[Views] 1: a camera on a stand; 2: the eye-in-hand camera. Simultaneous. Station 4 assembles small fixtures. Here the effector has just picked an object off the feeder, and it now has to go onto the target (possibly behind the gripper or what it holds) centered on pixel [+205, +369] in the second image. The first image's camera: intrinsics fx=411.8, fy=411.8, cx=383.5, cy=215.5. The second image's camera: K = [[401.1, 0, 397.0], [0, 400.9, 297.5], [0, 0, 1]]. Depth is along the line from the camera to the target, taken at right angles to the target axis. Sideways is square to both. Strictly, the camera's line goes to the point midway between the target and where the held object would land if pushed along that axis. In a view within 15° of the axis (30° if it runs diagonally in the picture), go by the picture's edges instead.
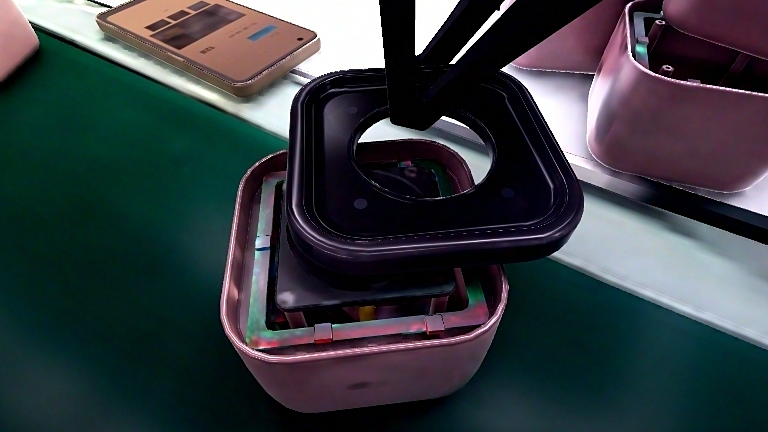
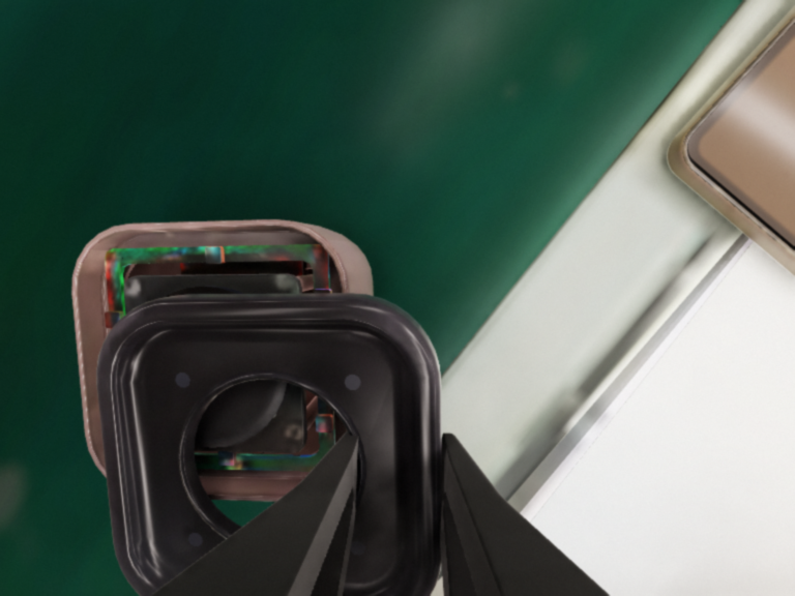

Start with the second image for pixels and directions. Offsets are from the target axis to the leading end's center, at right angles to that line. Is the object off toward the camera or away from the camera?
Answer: toward the camera

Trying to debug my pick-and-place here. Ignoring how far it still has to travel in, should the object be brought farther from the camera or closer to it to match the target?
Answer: Farther

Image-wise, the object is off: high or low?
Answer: Low

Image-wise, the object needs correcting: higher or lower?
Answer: Higher
